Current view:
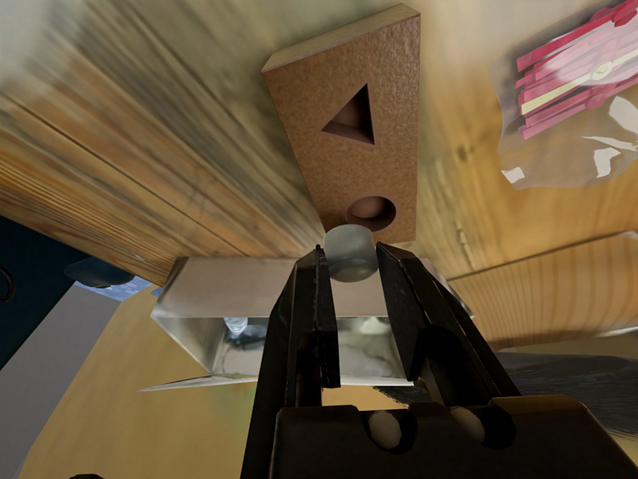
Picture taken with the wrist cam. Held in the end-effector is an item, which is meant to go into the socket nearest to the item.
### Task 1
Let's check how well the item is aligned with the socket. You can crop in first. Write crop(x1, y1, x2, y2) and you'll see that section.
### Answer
crop(300, 180, 450, 330)
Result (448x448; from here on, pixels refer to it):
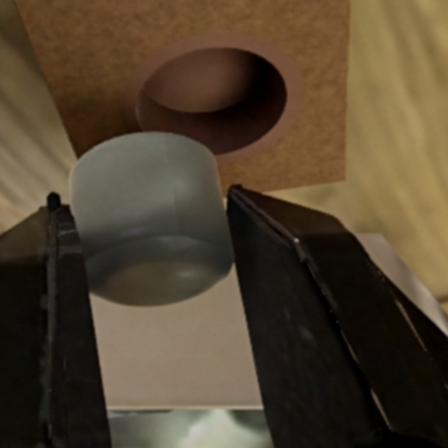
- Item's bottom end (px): (142, 174)
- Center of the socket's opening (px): (210, 105)
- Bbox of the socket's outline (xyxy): [136, 47, 287, 156]
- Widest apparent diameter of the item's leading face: 148 px
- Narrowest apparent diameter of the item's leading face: 80 px
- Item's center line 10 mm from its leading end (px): (149, 233)
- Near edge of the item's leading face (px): (135, 130)
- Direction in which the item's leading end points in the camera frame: [-0.04, -0.84, 0.55]
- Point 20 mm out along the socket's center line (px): (224, 204)
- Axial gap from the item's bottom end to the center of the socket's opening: 0.0132 m
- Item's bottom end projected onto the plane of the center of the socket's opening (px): (139, 112)
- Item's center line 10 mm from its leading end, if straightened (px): (144, 228)
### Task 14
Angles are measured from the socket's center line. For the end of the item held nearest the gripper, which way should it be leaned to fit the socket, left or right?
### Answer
left
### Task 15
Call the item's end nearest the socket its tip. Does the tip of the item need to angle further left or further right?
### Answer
Further right
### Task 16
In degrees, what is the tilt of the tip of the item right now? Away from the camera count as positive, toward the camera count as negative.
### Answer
-8°
